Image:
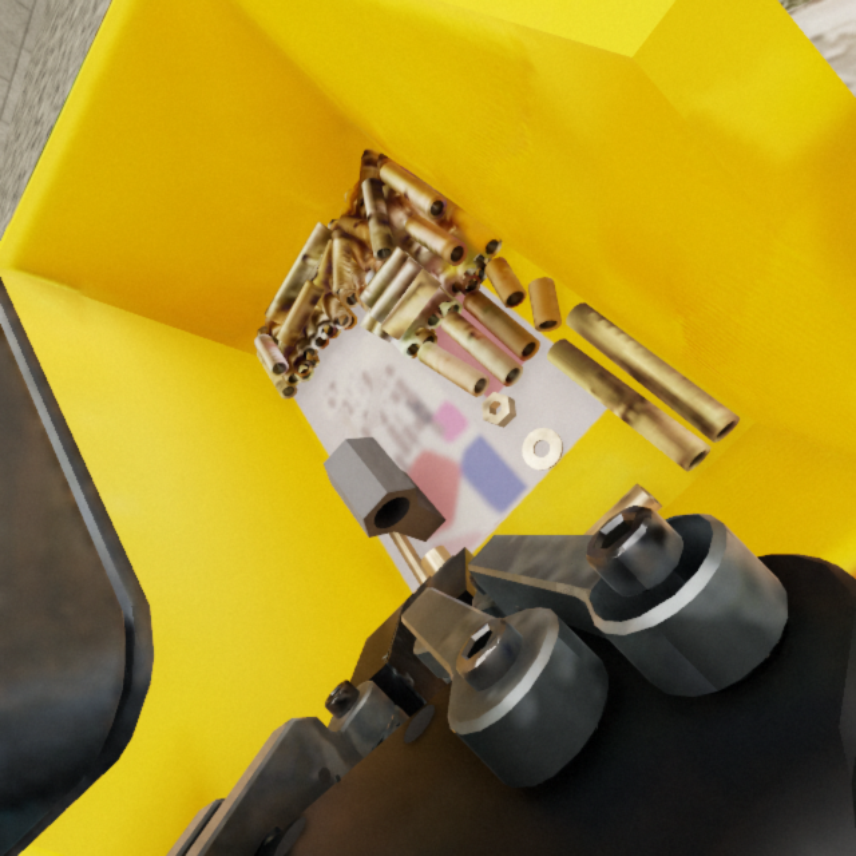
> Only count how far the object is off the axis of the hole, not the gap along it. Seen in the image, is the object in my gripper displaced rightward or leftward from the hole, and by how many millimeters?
Rightward, 2 mm
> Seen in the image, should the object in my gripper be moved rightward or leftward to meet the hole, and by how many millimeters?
Leftward, 2 mm
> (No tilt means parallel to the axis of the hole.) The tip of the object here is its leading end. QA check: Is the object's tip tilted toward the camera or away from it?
The tip is tilted 5° toward the camera.
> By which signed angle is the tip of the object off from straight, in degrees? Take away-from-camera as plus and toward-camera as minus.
-5°
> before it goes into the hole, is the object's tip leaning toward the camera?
yes
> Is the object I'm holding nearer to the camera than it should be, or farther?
It's farther than it should be.
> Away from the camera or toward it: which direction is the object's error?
Away from the camera.
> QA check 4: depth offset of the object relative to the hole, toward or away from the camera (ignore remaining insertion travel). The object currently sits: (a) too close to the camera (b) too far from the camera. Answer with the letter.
b
